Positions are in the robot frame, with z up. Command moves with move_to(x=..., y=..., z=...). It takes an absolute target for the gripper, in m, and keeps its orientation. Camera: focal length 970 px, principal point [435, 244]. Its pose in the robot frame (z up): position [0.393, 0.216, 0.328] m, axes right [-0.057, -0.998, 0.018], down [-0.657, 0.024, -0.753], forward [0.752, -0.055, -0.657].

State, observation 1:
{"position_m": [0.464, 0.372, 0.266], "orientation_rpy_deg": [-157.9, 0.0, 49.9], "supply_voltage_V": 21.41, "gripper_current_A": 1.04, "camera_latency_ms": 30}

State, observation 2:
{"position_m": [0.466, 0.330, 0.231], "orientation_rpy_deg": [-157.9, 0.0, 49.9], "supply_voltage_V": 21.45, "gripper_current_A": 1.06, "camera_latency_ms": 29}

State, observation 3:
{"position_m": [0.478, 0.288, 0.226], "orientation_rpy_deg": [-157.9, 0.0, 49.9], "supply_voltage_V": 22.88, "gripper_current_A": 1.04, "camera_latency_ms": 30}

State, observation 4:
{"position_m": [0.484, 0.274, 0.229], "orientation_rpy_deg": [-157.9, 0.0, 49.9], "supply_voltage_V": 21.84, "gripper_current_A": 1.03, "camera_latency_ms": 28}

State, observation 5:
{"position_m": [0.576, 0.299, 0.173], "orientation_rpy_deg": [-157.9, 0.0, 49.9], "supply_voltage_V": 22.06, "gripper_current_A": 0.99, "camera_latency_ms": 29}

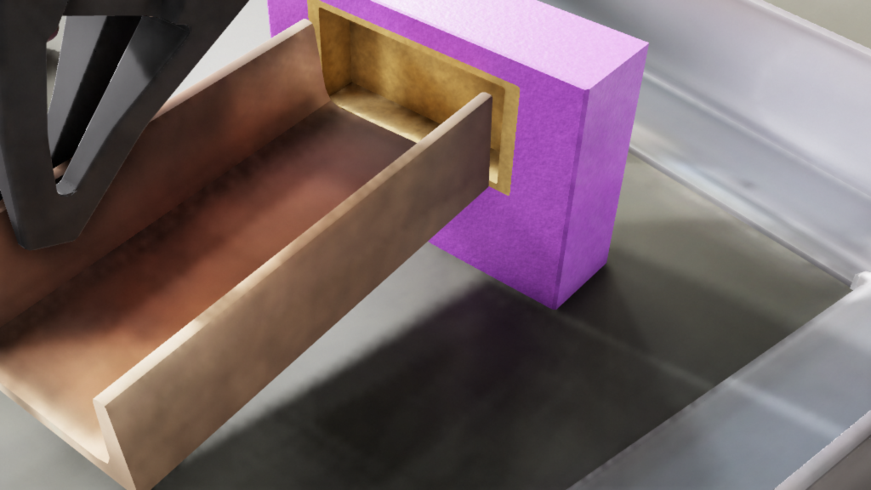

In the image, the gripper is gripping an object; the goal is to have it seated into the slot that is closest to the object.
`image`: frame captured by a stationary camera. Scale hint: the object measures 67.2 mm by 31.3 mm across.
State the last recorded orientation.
[-157.9, 0.0, 49.9]

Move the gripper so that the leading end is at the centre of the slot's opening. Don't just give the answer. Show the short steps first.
Now at [0.576, 0.299, 0.173]
Move by [0.004, -0.004, 0.000]
x: 0.576 + 0.004 = 0.580
y: 0.299 - 0.004 = 0.295
z: 0.173 + 0.000 = 0.173
So: move_to(x=0.580, y=0.295, z=0.173)
